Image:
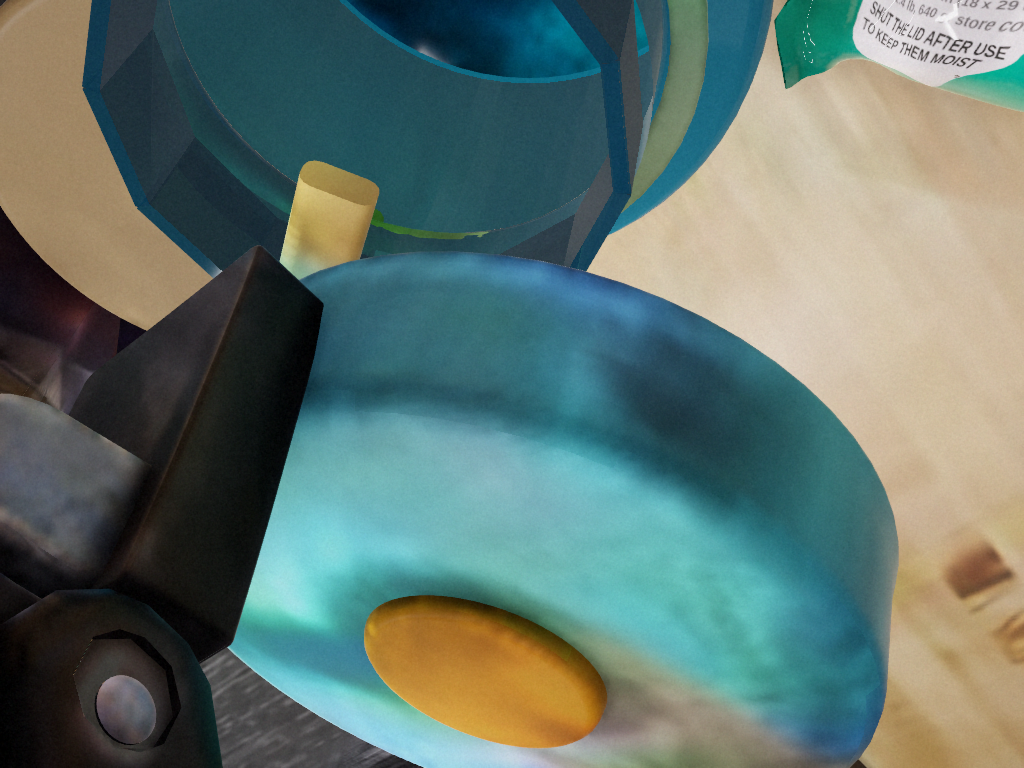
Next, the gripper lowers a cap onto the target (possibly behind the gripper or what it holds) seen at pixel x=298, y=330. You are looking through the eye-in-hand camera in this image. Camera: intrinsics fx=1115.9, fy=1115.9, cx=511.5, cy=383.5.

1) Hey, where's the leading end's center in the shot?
x=538, y=509
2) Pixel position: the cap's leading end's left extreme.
x=218, y=380
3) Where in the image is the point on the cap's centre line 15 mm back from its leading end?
x=496, y=637
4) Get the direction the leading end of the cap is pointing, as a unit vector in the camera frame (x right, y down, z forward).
[0.27, -0.72, 0.64]
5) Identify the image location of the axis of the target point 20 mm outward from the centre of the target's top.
x=244, y=447
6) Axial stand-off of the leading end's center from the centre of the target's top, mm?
27 mm
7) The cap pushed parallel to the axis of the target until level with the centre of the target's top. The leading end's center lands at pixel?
x=573, y=333
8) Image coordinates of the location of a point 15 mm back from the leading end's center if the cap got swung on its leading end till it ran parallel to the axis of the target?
x=512, y=635
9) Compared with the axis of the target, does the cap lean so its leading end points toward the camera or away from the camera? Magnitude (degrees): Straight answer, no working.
5° toward
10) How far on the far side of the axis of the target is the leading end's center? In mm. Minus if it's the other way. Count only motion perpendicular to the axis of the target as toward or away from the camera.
-14
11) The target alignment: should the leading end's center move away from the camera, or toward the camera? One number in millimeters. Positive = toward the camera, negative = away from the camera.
-14
